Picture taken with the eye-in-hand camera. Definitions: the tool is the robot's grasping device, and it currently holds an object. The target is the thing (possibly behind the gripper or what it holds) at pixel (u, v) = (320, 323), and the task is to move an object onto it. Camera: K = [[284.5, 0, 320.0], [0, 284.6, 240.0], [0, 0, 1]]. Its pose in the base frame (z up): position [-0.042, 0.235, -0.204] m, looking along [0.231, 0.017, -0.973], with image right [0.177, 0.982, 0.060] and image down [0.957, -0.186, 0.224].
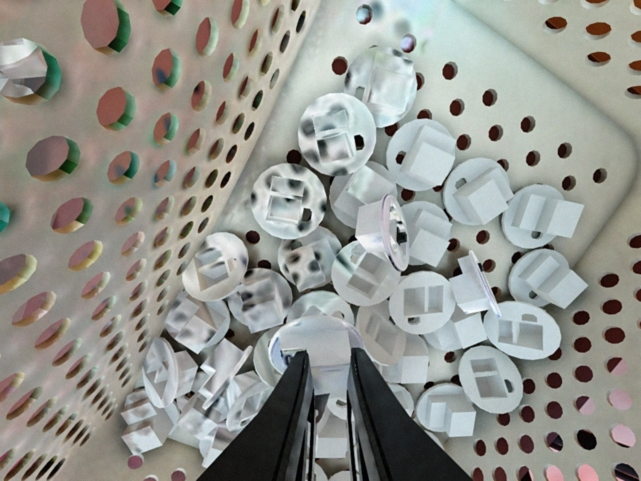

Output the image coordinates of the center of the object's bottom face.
(316, 346)
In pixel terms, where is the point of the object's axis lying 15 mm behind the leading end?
(318, 385)
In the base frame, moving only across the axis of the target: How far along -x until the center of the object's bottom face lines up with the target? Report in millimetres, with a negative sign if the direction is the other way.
-11
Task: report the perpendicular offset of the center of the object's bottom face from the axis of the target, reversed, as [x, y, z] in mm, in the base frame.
[10.8, 1.8, 0.0]
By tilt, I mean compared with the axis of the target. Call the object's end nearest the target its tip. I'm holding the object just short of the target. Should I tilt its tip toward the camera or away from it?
Away from the camera.
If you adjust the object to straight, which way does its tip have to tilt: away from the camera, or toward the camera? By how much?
Away from the camera, 15 degrees
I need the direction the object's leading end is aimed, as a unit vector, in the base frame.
[-0.26, 0.04, -0.96]
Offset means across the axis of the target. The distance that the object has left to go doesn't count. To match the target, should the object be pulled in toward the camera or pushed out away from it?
Pushed out
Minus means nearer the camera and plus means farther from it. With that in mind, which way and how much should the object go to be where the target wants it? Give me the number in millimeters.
+11 mm
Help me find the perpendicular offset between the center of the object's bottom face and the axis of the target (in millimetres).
11
